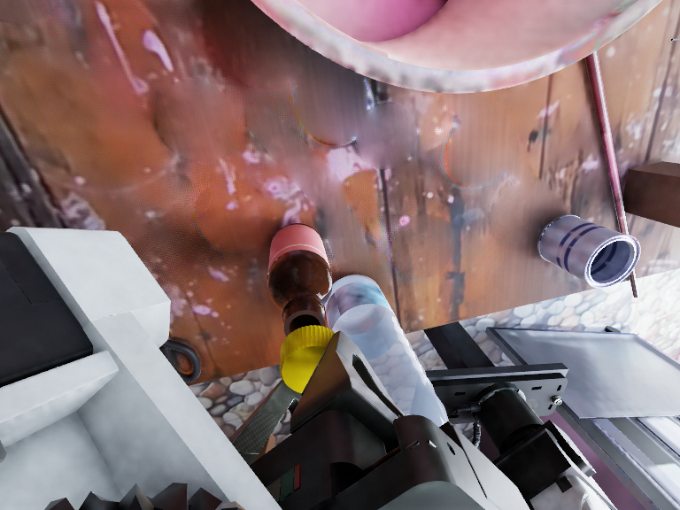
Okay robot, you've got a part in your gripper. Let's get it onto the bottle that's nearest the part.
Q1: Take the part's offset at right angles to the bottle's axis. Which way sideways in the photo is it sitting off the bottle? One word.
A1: right
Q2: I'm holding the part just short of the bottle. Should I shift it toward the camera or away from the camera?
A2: I should shift it away from the camera.
